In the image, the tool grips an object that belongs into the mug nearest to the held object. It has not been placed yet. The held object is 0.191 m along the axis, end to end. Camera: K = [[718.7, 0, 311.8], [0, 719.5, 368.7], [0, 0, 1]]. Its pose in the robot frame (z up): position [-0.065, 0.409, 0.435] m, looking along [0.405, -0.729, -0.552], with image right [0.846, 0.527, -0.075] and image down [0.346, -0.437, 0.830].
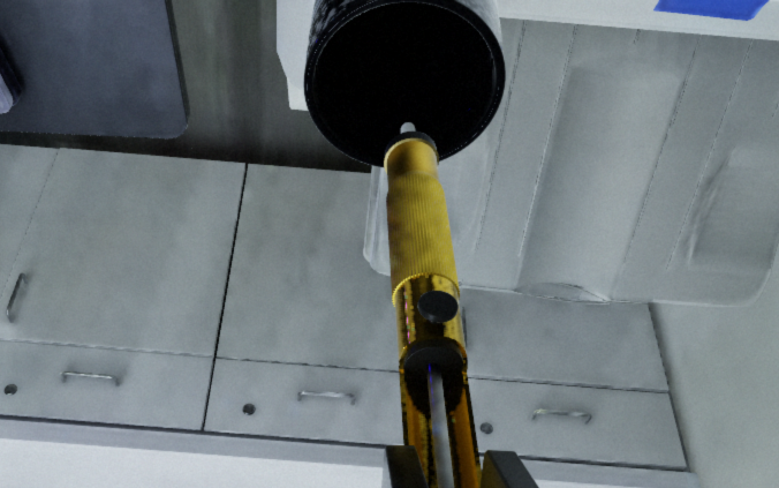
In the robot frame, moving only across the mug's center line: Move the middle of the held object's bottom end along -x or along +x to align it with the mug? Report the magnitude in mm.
+x, 7.6 mm
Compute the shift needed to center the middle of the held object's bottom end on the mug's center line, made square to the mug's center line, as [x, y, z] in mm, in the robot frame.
[7.6, -13.5, 0.0]
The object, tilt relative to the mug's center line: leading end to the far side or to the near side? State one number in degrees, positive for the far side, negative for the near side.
8
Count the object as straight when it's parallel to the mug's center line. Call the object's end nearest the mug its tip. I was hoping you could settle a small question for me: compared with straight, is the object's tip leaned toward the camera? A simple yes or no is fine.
No
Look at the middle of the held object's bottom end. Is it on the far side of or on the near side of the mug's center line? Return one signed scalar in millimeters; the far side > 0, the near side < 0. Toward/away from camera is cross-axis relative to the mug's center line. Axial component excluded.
-15.3
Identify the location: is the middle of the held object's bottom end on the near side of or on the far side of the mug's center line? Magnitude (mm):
near side, 15.3 mm
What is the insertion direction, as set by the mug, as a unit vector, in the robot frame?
[0.00, 0.00, -1.00]
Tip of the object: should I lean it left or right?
Right.
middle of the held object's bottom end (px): [407, 128]
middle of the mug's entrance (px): [402, 92]
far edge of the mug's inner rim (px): [402, 165]
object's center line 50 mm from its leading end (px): [416, 206]
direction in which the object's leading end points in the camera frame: [0.03, -0.75, 0.66]
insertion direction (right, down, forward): [0.08, -0.83, 0.55]
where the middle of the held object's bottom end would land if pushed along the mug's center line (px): [407, 60]
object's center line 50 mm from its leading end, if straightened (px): [407, 221]
